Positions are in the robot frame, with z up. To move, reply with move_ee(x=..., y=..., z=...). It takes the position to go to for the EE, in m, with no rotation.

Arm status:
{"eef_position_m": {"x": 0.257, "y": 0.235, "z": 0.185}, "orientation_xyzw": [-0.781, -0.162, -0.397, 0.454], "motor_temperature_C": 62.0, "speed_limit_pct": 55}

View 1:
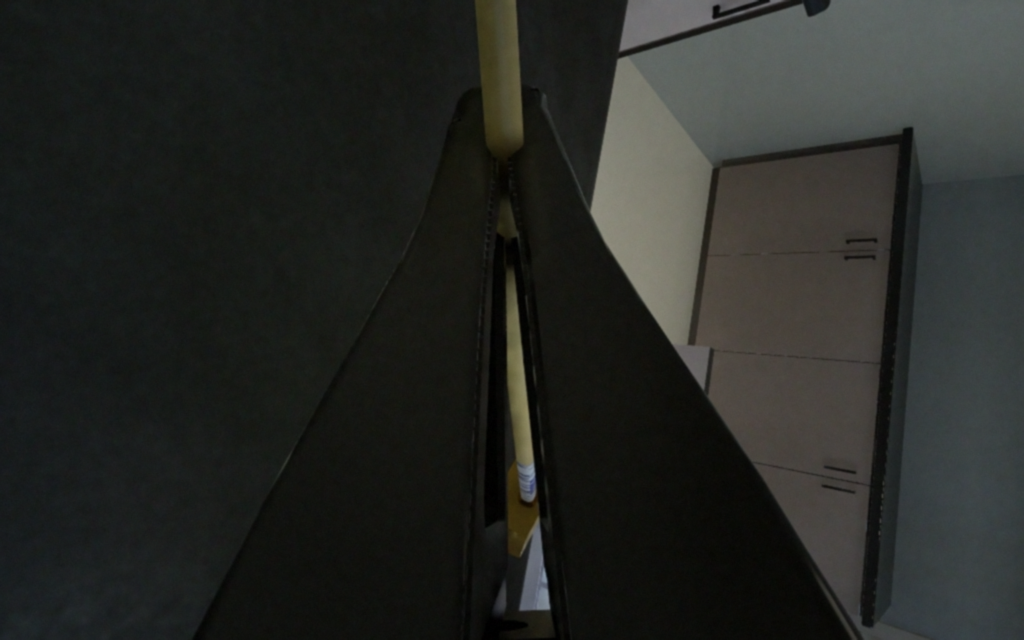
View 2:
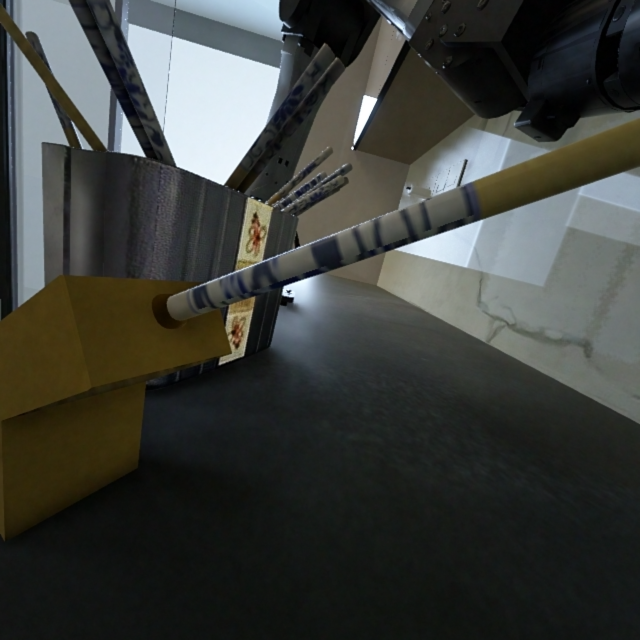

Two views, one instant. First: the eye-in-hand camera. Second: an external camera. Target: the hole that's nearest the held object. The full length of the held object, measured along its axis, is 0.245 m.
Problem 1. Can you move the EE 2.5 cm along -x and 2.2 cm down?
move_ee(x=0.232, y=0.235, z=0.163)
